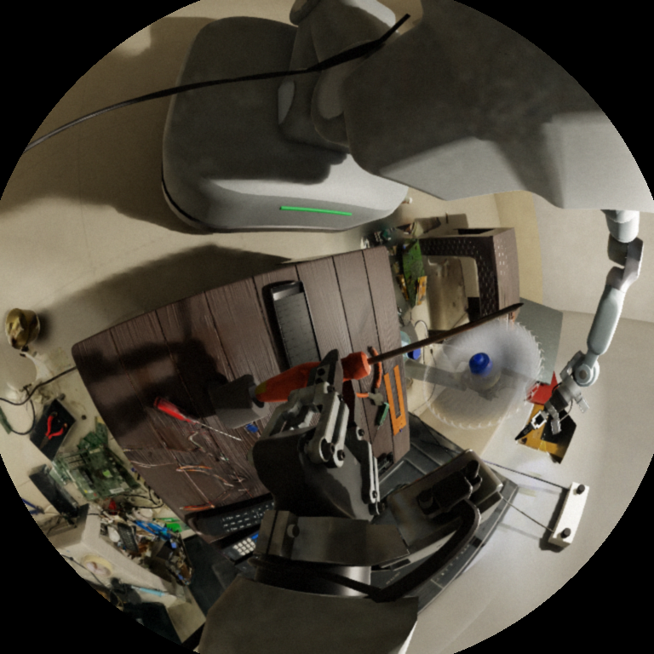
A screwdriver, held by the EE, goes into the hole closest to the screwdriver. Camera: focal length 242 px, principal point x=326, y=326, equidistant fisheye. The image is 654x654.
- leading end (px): x=258, y=394
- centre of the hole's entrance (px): x=256, y=395
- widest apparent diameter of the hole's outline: 28 px
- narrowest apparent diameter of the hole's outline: 12 px
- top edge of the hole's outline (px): x=250, y=382
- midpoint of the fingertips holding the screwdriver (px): x=340, y=361
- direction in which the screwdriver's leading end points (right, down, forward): [-0.90, 0.34, 0.27]
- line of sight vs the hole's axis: 65°
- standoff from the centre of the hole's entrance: 0.27 cm
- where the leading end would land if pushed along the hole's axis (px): x=255, y=395
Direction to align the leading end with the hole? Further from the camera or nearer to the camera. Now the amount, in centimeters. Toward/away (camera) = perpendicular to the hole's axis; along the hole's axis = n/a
Hard to tell from this view: probably between 0.20 cm nearer and 0.80 cm further. I'd look again from closer, or from another side.
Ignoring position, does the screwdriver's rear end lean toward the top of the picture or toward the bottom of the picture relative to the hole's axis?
down
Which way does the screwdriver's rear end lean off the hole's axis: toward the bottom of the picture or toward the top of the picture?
down
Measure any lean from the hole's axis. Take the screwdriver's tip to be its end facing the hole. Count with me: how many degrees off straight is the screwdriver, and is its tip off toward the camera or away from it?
12 degrees, away from the camera.
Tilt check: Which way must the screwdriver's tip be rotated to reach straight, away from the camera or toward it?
The tip must be rotated 12° toward the camera.
